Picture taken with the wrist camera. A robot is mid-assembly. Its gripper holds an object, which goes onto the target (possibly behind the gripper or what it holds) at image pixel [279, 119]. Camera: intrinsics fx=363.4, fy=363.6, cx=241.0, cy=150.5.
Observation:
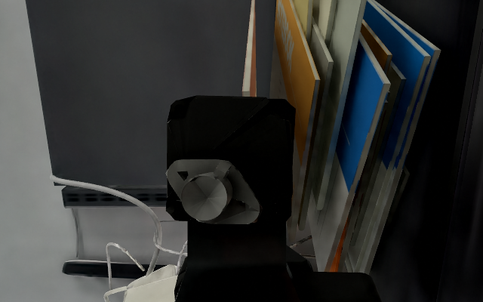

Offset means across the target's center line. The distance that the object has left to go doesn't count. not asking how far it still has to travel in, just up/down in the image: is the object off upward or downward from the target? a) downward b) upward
a

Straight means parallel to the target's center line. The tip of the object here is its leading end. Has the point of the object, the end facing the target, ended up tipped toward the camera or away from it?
Toward the camera

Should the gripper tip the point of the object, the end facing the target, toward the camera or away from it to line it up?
Away from it

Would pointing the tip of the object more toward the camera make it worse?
Yes
